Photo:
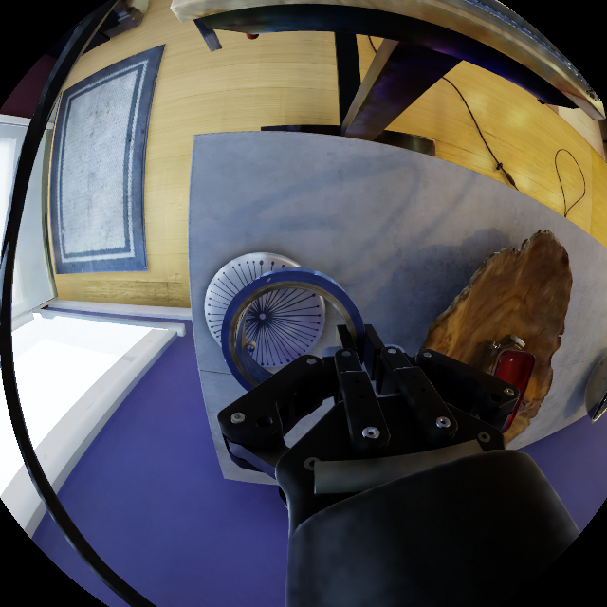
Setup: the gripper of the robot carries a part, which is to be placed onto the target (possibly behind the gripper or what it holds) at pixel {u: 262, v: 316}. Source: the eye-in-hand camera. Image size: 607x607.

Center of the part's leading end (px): (293, 333)
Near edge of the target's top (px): (274, 255)
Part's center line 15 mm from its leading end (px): (293, 341)
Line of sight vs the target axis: 25°
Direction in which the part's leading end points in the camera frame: [0.00, -0.24, 0.97]
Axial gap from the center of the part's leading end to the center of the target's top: 28.8 mm
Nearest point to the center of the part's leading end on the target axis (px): (257, 332)
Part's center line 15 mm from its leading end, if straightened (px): (293, 343)
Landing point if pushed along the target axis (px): (294, 317)

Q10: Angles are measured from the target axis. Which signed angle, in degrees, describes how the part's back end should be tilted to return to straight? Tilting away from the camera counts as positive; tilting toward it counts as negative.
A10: +6°

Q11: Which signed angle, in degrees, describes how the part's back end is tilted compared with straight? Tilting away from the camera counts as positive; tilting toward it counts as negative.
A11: -6°

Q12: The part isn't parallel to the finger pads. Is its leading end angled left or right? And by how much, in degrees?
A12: 1° left
